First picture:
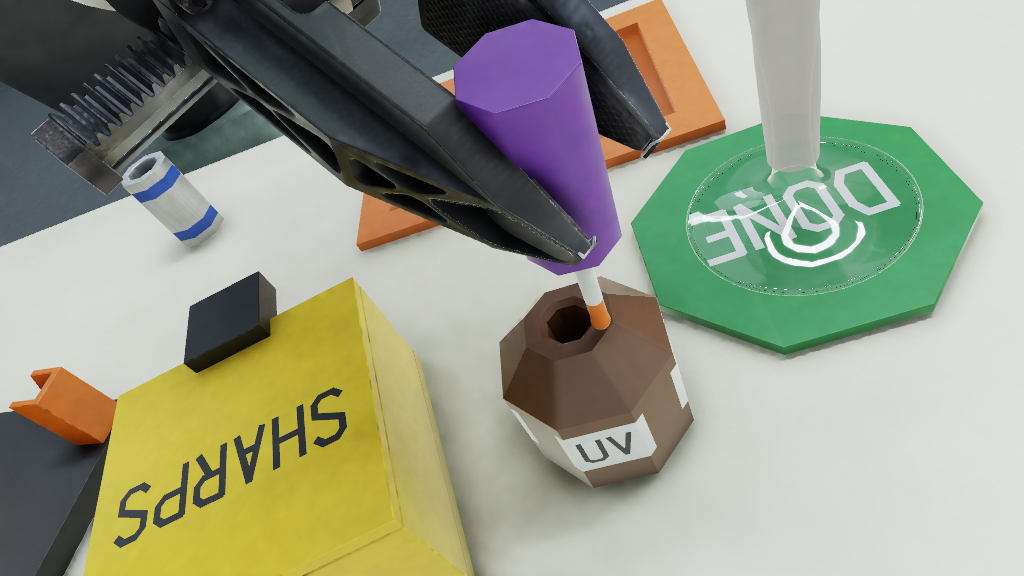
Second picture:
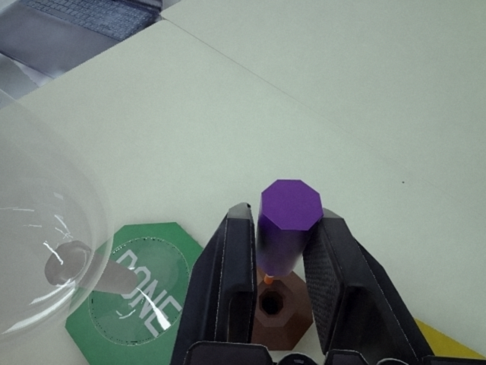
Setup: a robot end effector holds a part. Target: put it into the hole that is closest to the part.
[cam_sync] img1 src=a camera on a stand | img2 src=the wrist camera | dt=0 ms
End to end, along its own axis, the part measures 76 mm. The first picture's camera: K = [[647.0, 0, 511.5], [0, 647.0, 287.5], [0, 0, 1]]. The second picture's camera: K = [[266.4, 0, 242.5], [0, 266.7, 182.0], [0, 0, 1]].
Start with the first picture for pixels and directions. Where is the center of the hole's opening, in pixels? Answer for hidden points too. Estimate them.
(566, 320)

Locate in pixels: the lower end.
(602, 324)

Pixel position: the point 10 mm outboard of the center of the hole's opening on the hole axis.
(554, 295)

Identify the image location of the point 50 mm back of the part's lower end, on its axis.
(555, 185)

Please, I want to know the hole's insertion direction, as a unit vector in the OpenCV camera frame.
[0.35, 0.62, 0.70]

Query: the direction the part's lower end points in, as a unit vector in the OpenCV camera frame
[0.27, 0.52, 0.81]

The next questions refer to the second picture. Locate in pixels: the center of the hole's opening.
(272, 302)

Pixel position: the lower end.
(268, 280)

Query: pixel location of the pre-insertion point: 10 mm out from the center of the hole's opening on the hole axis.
(273, 300)

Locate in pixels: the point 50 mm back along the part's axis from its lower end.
(280, 240)

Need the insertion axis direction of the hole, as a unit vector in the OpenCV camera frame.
[0.04, 0.47, 0.88]

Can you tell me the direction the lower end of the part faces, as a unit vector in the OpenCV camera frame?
[-0.02, 0.60, 0.80]

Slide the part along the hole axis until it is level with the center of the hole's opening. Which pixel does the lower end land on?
(267, 281)

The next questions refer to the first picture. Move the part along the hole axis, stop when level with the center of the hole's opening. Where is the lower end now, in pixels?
(604, 329)

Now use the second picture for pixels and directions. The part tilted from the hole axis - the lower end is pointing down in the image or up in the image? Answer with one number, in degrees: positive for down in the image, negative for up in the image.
+9

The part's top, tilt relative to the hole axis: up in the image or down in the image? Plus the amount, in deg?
Up, 9°

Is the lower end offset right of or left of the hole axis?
Left

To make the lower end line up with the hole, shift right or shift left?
Right

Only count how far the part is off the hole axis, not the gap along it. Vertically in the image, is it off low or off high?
High

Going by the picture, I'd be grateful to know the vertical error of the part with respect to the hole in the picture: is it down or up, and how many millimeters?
Up, 10.2 mm

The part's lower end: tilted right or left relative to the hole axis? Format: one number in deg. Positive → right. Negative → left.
-3
